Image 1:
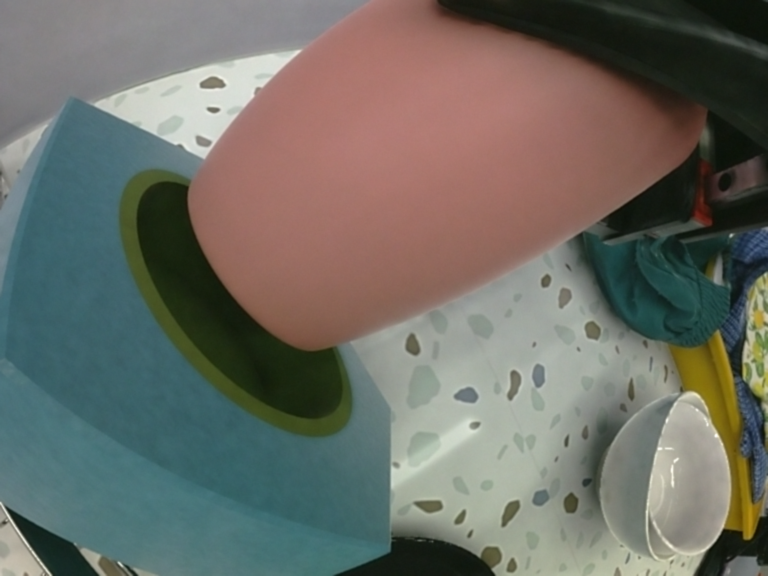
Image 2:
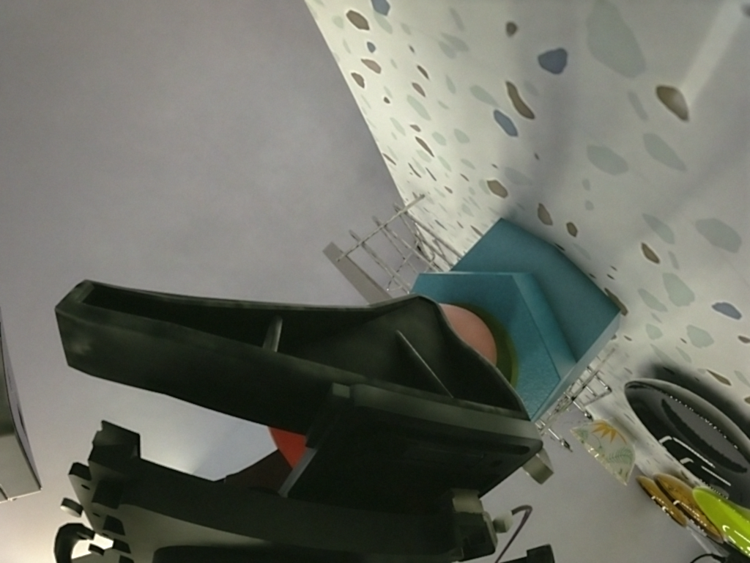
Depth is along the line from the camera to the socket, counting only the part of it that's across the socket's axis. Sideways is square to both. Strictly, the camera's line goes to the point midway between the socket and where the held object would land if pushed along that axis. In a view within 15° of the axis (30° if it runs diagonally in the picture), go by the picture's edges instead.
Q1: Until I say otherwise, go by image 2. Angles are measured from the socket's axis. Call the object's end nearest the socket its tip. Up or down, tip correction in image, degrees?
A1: Down 4°

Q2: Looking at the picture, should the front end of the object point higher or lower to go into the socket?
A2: lower

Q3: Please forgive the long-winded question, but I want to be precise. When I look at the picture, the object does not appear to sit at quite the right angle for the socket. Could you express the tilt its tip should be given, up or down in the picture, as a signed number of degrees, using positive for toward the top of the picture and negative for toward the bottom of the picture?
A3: -4°

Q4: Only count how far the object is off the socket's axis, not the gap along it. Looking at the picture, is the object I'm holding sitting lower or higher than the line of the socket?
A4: higher

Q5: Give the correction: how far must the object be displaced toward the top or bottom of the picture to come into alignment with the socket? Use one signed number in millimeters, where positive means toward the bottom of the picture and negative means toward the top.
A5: +8.2 mm
